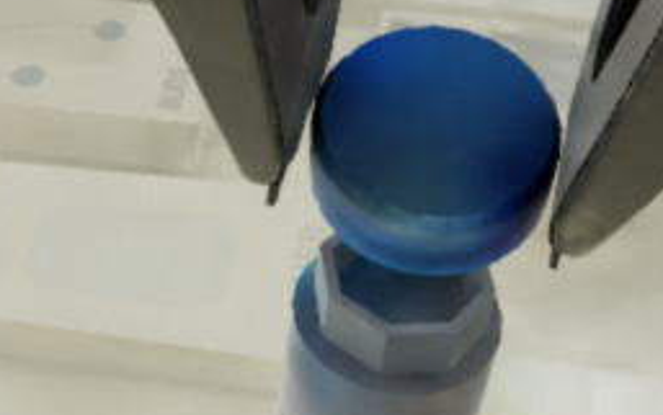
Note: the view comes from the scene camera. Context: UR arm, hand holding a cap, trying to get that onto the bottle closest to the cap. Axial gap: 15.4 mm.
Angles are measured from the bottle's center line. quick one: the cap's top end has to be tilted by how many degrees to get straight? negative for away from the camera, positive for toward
-15°
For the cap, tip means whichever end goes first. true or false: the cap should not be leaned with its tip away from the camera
true
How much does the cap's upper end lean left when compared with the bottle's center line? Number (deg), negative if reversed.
+2
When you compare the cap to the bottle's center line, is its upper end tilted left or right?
Left
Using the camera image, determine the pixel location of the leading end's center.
(430, 169)
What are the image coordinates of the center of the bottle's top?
(407, 267)
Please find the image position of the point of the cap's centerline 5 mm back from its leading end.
(434, 143)
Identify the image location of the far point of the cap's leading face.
(449, 76)
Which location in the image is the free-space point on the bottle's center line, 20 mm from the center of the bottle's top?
(435, 137)
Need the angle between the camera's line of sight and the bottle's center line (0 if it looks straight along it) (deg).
44°
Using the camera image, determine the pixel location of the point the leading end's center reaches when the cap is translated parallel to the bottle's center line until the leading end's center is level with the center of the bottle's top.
(408, 267)
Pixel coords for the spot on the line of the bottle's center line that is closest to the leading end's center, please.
(428, 169)
